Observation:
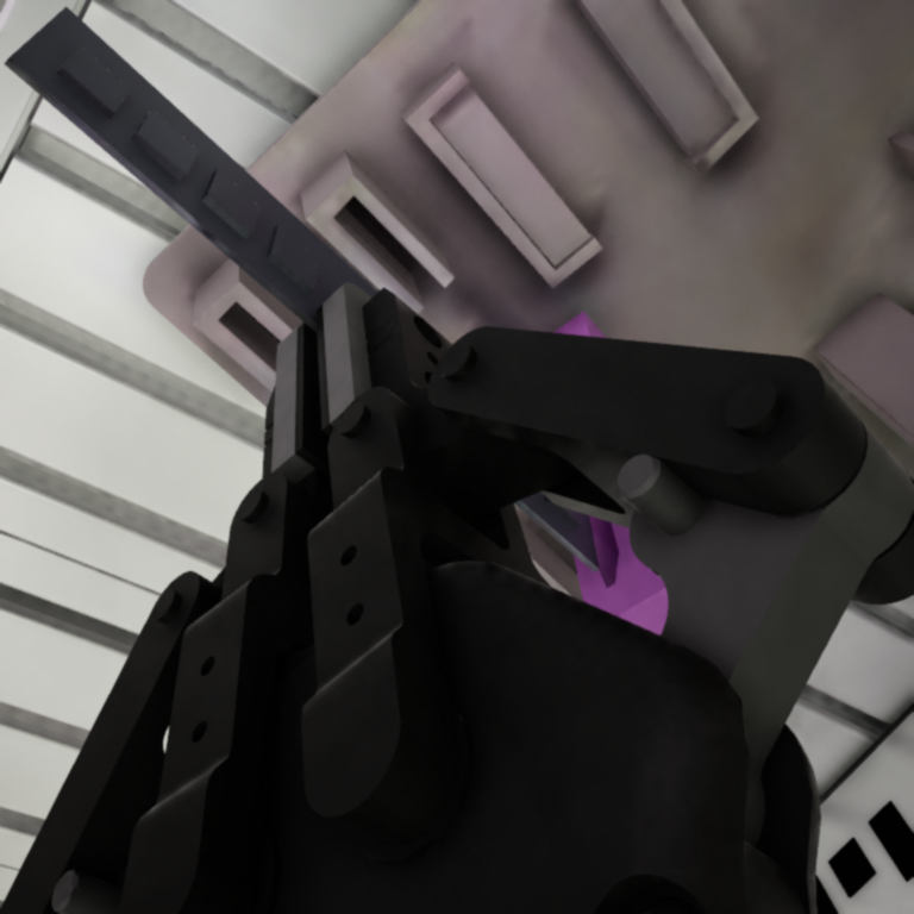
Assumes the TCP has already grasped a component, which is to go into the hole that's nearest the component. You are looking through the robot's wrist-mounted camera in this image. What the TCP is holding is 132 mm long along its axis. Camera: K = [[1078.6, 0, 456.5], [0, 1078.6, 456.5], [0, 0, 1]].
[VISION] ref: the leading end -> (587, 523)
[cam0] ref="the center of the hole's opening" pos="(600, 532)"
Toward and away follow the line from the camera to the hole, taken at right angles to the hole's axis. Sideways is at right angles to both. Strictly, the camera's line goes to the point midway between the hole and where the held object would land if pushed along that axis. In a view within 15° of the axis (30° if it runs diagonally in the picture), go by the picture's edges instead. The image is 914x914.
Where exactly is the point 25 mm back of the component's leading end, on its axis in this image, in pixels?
(507, 451)

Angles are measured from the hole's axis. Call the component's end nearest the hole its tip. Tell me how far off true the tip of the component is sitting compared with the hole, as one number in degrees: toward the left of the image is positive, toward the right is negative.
-3°

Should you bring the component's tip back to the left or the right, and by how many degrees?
The left, 3°

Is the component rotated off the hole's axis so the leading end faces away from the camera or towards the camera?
towards

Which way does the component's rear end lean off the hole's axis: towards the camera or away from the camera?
away

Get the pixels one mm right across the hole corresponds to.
4.9

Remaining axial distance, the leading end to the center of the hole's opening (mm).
3 mm

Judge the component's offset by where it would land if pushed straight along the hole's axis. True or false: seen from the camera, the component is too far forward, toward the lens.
False

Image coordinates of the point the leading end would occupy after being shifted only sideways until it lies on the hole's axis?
(593, 524)

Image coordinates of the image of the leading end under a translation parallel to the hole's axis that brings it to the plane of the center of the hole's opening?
(595, 530)

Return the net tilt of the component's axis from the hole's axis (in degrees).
4
